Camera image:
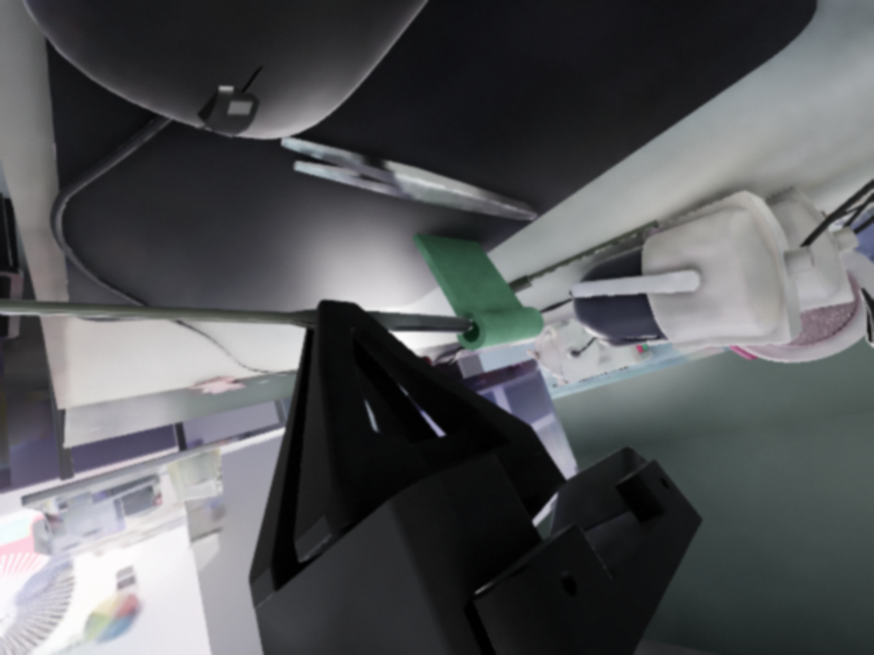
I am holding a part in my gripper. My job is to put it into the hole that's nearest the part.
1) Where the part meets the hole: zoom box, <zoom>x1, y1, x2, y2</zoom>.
<zoom>400, 240, 540, 380</zoom>
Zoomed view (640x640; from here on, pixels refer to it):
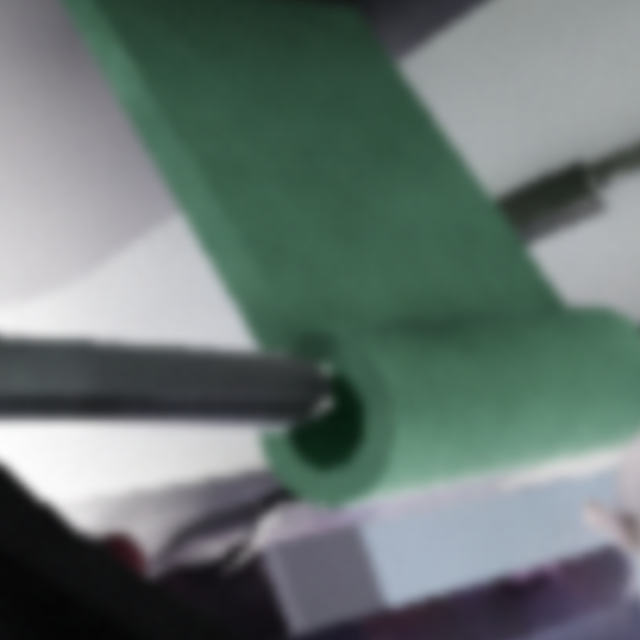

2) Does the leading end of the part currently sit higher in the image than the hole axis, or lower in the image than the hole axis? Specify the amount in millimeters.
Higher, 3 mm

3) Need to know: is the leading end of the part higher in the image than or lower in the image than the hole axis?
Higher

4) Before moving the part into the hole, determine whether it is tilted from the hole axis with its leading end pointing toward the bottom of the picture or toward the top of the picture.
Down

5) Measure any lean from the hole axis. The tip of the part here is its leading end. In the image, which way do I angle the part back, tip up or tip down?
Tip up

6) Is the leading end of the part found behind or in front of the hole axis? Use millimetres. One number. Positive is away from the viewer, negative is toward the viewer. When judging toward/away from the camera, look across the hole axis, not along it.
-1

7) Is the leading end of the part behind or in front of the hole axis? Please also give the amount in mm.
In front, 1 mm

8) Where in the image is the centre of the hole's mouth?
(323, 419)

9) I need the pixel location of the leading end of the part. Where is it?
(312, 392)

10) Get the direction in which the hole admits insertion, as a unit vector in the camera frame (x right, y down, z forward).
[0.70, -0.09, 0.71]

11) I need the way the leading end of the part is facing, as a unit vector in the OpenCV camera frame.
[0.69, 0.02, 0.73]

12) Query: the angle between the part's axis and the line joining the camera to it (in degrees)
39 degrees

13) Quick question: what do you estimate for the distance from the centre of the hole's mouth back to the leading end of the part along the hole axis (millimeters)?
2 mm

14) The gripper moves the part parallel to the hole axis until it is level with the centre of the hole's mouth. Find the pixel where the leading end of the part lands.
(323, 390)
